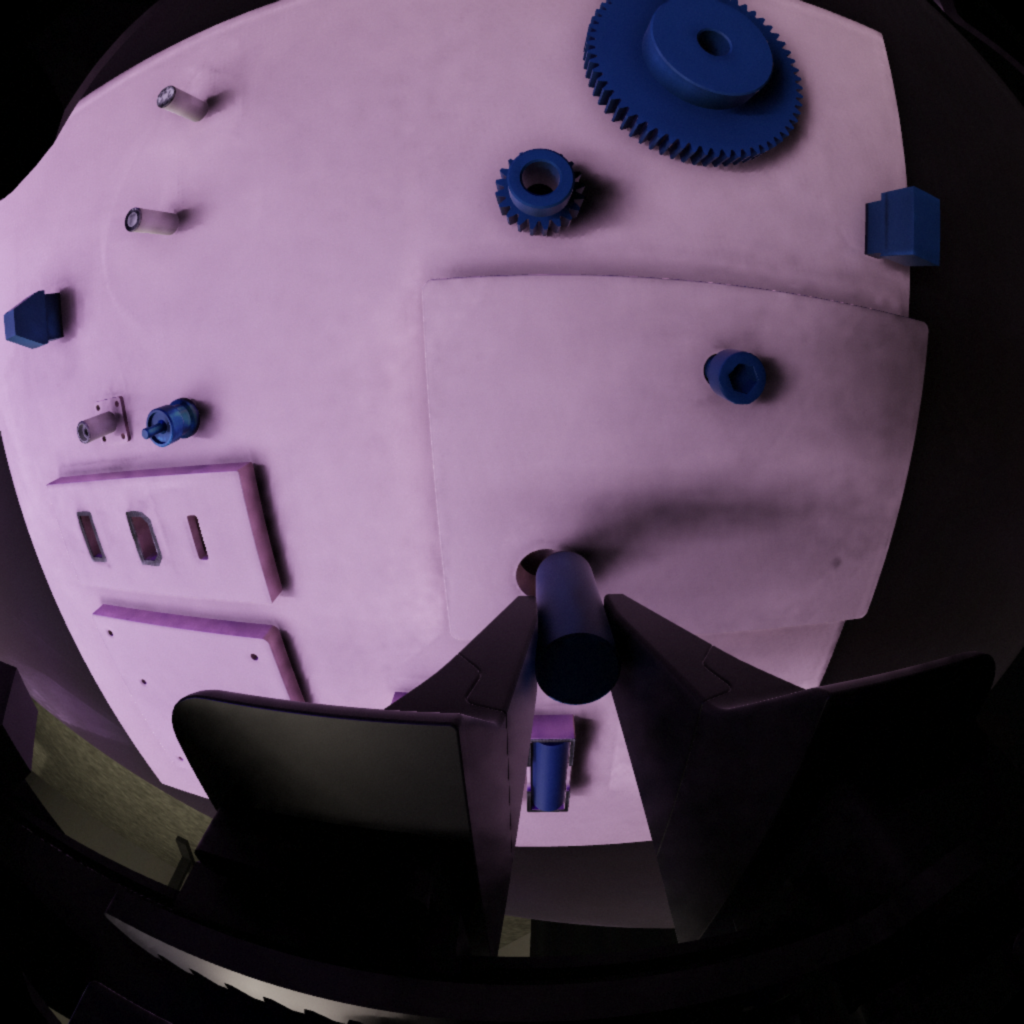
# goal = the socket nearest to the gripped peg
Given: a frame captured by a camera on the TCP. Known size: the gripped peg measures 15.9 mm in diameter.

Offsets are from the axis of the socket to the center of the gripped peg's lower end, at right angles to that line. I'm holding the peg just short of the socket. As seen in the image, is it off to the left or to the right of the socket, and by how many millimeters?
To the right, 5.0 mm
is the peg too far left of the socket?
no
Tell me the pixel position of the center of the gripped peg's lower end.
(564, 577)
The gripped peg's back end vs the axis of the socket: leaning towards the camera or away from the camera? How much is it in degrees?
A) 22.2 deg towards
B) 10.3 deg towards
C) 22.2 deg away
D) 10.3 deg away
B
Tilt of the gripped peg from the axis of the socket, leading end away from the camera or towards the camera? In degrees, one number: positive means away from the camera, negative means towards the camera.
10.3
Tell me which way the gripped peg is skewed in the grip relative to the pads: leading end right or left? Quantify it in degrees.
Right, 1.5 deg
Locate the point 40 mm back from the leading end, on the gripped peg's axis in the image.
(574, 647)
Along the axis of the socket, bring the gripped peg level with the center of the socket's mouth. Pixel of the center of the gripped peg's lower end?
(563, 569)
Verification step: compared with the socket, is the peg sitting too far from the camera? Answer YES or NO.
NO
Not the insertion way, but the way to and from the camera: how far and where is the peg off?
1.7 mm too close to the camera
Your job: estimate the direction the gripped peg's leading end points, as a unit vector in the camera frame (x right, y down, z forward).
[0.05, -0.22, 0.97]
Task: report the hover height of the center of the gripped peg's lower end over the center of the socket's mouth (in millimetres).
4.4 mm
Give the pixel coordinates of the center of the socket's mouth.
(546, 575)
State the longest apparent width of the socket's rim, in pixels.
59 px
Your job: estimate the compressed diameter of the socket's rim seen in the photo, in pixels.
51 px
